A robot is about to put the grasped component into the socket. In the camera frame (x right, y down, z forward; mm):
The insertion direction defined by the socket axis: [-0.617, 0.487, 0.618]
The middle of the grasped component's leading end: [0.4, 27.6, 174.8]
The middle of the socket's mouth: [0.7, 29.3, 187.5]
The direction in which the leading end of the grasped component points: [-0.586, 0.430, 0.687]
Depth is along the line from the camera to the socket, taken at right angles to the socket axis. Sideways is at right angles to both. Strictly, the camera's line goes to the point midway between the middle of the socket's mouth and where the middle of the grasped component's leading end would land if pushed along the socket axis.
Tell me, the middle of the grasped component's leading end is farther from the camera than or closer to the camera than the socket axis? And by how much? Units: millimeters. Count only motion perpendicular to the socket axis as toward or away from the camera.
Closer, 9.5 mm
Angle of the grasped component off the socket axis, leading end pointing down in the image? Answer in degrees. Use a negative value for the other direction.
-2.4
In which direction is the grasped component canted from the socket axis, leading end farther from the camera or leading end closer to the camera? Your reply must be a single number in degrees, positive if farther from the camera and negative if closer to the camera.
+4.9
